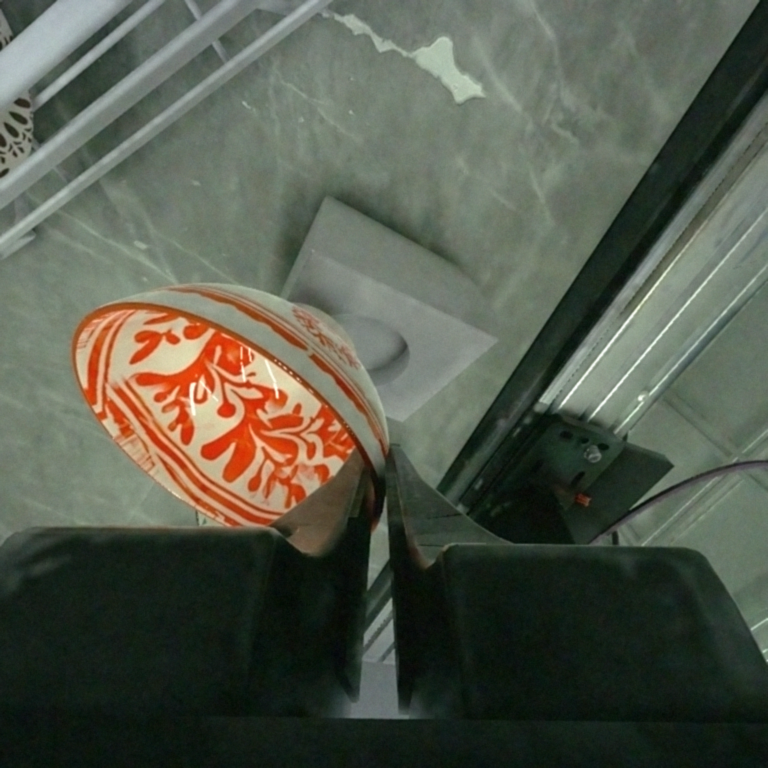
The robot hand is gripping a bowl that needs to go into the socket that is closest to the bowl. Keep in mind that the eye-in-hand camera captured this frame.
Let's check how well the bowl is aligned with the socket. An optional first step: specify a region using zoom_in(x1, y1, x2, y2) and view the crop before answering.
zoom_in(50, 170, 460, 580)
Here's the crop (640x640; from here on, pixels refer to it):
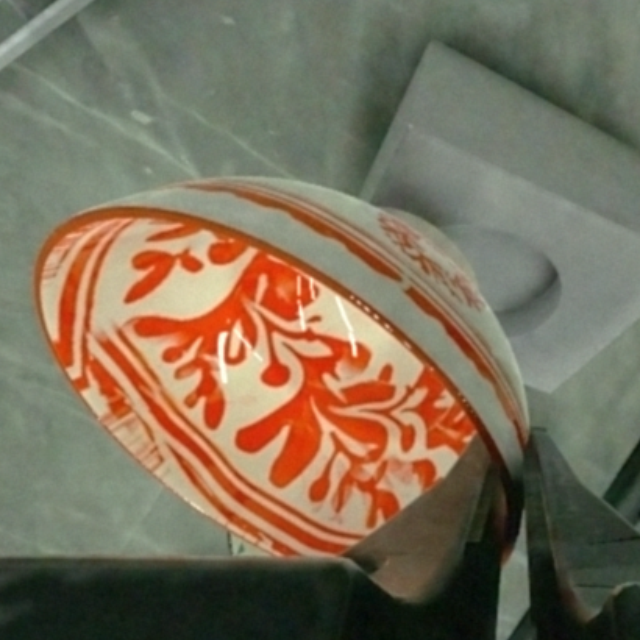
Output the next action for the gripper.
Swing the bowl's rear end 18.9 degrees to the right and 7.8 degrees away from the viewer, pivoting on its leading end. Shift the bowl 21 mm to the right and 9 mm away from the viewer. Then guide it straight in.
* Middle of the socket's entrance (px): (474, 288)
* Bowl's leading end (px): (405, 279)
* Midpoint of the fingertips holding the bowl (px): (512, 421)
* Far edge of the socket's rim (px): (463, 338)
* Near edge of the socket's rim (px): (488, 227)
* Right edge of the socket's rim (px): (559, 303)
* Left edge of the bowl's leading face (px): (331, 249)
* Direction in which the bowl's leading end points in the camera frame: [0.34, -0.62, 0.71]
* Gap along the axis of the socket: 9 mm
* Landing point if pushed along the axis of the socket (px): (409, 258)
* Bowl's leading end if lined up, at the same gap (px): (472, 310)
